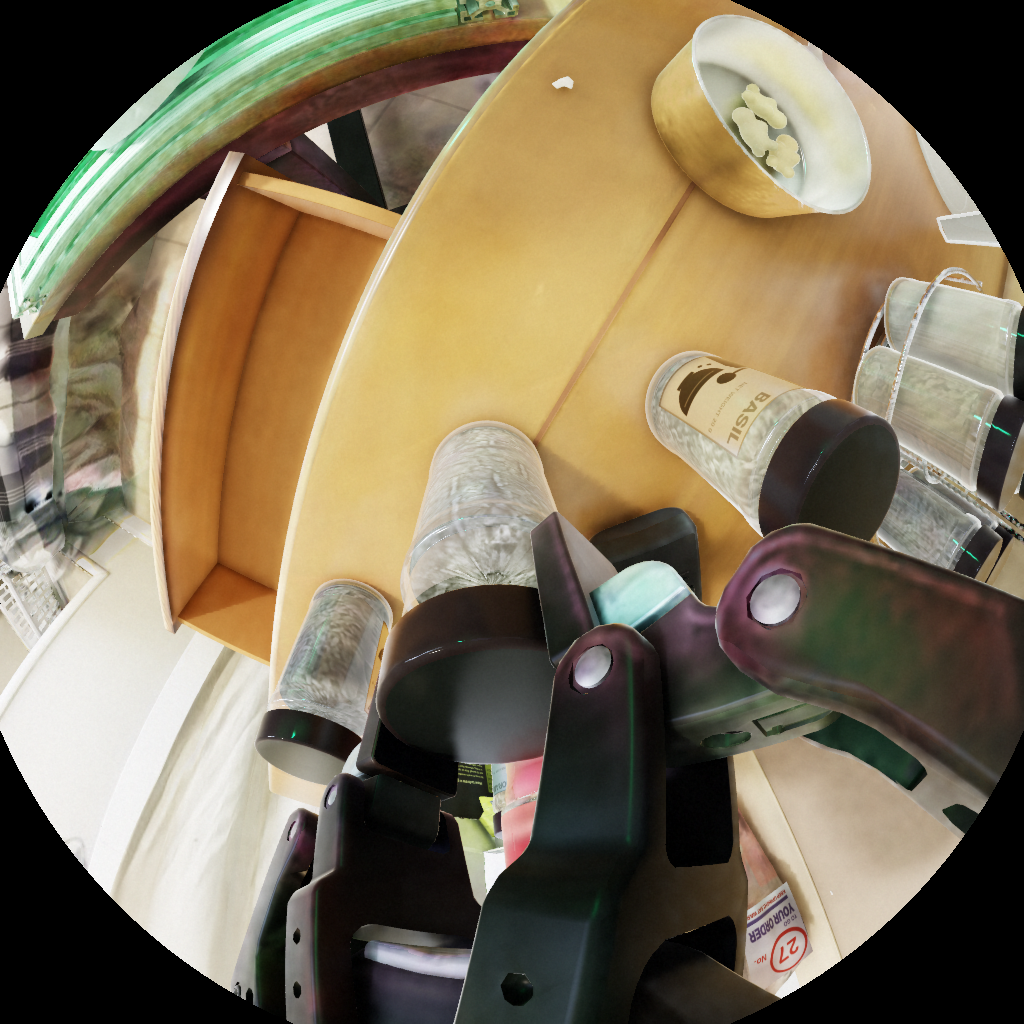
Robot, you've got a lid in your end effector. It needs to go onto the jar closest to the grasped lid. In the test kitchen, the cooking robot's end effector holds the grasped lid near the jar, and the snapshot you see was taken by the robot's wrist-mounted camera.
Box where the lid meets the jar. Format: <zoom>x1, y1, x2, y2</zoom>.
<zoom>280, 450, 620, 790</zoom>
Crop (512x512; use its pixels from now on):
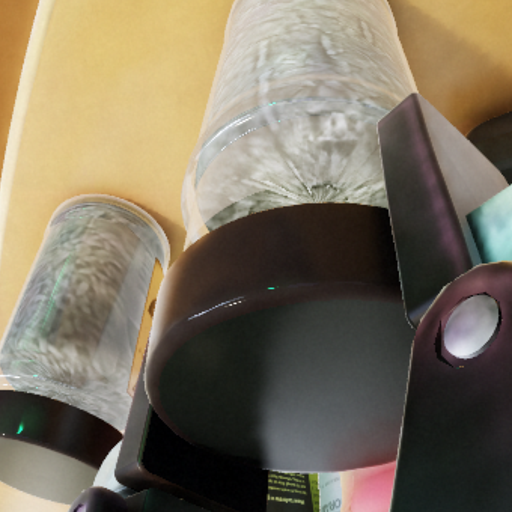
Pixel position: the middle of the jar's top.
[319, 222]
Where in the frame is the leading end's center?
[322, 325]
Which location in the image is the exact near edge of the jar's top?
[313, 102]
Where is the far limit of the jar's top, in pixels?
[323, 309]
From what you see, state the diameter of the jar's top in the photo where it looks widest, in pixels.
275 px
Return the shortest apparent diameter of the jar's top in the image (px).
204 px
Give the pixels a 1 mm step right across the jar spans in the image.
6.3
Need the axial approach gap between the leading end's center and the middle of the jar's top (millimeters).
18.9 mm
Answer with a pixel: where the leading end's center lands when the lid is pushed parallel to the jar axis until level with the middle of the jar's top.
[317, 231]
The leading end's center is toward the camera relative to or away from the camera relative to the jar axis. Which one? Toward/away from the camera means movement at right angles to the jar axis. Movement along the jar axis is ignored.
away
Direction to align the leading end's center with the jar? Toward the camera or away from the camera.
toward
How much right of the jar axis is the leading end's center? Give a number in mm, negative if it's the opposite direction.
-0.4
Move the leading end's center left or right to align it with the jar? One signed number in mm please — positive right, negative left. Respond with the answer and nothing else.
0.4
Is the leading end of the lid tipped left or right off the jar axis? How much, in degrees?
left, 1°
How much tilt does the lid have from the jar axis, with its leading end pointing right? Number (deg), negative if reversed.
-1
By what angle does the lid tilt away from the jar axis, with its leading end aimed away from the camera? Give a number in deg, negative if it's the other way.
1
